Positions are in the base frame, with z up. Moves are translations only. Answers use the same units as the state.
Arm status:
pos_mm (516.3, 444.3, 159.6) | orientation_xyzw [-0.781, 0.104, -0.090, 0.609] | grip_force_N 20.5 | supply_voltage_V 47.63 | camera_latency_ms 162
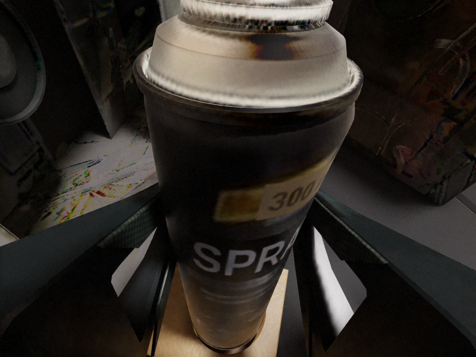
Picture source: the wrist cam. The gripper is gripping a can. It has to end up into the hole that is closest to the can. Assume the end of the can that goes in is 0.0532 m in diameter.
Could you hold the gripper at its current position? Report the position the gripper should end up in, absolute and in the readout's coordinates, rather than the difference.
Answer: (516.3, 444.3, 159.6)
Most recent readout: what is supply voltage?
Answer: 47.63 V
